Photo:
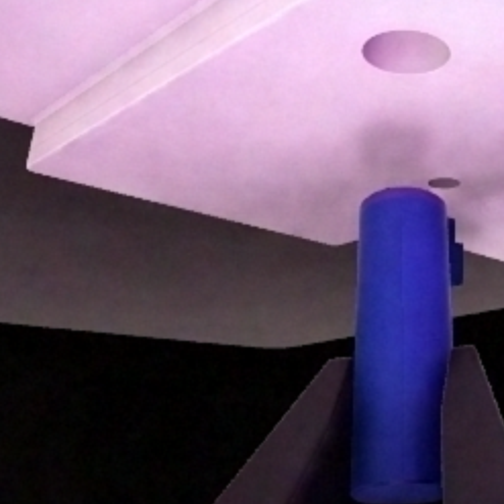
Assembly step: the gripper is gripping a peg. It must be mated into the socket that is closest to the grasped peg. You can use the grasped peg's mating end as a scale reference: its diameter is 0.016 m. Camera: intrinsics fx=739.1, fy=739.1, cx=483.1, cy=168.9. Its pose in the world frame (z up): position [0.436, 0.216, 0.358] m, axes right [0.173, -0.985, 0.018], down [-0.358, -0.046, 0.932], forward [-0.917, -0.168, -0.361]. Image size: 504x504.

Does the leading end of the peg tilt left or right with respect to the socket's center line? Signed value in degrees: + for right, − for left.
-1

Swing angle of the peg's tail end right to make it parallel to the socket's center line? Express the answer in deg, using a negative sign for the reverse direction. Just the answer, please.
-1

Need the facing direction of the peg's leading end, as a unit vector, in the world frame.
[-0.23, 0.01, -0.97]

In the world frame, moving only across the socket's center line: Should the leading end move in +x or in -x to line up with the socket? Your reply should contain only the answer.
+x

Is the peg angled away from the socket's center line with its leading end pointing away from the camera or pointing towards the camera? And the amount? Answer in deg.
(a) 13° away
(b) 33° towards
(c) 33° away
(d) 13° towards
a

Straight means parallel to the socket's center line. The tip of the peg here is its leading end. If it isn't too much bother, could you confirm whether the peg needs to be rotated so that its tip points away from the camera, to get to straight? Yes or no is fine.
No

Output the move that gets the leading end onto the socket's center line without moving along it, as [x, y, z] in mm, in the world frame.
[5.0, 0.4, 0.0]

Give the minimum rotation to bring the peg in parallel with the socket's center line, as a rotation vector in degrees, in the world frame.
[0, -13, 0]

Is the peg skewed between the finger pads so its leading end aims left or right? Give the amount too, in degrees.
1° left

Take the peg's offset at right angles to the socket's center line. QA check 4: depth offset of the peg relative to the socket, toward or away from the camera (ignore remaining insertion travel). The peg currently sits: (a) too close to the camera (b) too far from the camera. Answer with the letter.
b

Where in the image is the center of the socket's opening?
(406,54)

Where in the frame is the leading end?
(403,208)

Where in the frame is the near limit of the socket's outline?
(407,30)

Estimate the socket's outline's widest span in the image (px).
88

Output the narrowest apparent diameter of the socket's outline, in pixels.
44

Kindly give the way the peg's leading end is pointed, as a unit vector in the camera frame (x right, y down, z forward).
[-0.07, -0.82, 0.56]

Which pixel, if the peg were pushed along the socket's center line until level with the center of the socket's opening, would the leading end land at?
(406,66)

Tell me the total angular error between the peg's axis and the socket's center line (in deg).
13
